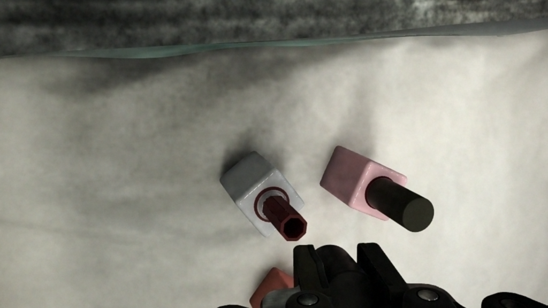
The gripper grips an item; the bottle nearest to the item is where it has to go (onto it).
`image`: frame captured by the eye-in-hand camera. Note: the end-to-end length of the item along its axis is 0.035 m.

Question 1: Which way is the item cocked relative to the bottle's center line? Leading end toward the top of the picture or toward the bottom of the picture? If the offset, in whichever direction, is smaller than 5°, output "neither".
Down

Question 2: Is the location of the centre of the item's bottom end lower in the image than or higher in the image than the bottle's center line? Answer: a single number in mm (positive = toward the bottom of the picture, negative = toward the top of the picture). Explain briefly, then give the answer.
Leading end at (329, 267), bottle at (293, 227)
Gap along the axis ≈ 36.6 mm
Pushed straight on, it lands at (295, 231)
Its miss has a component of 3.4 px toward the bottom of the picture
Scale that way ≈ 2.18 px/mm
Offset = 3.4 / 2.18 = 1.6 mm
=> 1.6

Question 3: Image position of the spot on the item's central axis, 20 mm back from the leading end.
(340, 284)

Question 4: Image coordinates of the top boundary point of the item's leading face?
(329, 244)

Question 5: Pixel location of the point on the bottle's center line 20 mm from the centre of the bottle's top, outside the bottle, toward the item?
(310, 246)

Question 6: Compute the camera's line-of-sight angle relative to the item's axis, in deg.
18

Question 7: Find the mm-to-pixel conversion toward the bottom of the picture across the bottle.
2.2

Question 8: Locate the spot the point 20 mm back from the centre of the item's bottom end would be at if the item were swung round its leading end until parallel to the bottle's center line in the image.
(354, 293)

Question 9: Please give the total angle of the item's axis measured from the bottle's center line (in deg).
17
